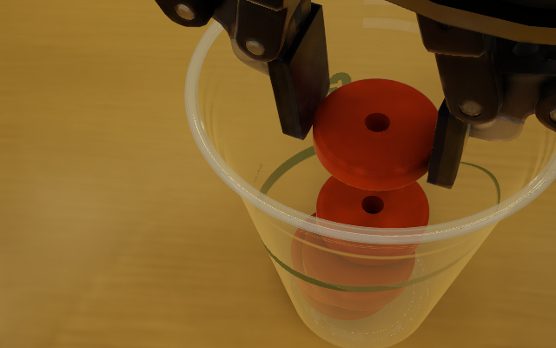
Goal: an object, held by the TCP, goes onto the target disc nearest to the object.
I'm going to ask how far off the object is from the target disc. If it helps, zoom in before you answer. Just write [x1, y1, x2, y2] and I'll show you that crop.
[280, 80, 520, 320]
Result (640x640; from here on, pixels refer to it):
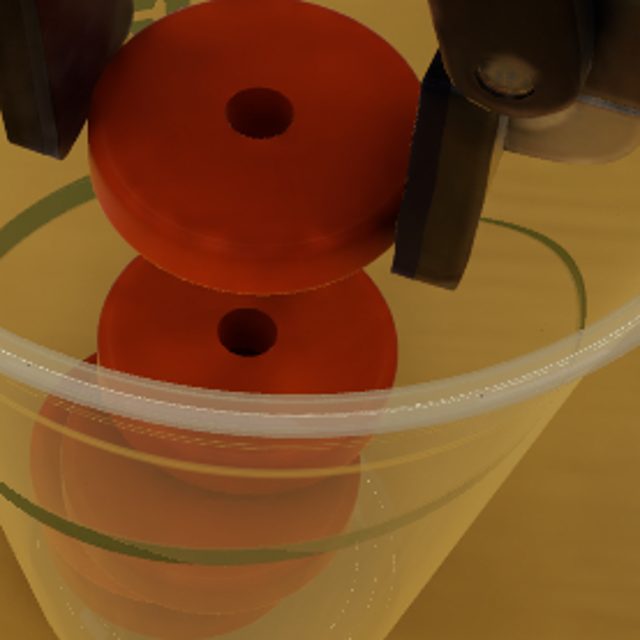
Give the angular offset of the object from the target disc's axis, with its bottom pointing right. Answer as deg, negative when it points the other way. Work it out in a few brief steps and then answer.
Bottom at [255, 165]
10 mm back along its center line: [260, 107]
If it were straight, that would be at [261, 106]
The difference has a component of 0.8 px left
At about 9.2 px/mm, that's 0.8 / 9.2 = 0.1 mm
Its tail end leans asin(0.1 / 10) = 1° that way, so its bottom points right
=> 1
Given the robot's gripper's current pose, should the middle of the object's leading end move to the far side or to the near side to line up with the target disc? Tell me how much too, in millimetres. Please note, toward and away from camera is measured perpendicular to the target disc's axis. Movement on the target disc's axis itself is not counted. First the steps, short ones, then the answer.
Bottom at [255, 165], target disc at [247, 331]
Gap along the axis ≈ 28.4 mm
Pushed straight on, it lands at [240, 310]
Its miss has a component of 20.2 px to the far side
Scale that way ≈ 6.46 px/mm
Offset = 20.2 / 6.46 = 3.1 mm
=> near side, 3.1 mm
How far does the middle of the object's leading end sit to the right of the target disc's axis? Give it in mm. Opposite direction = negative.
-1.1
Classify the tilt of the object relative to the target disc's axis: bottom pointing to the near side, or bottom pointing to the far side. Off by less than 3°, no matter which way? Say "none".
none
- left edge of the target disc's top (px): [99, 315]
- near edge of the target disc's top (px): [234, 459]
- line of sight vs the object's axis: 40°
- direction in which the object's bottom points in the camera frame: [0.06, 0.60, 0.80]
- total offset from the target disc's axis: 3.3 mm
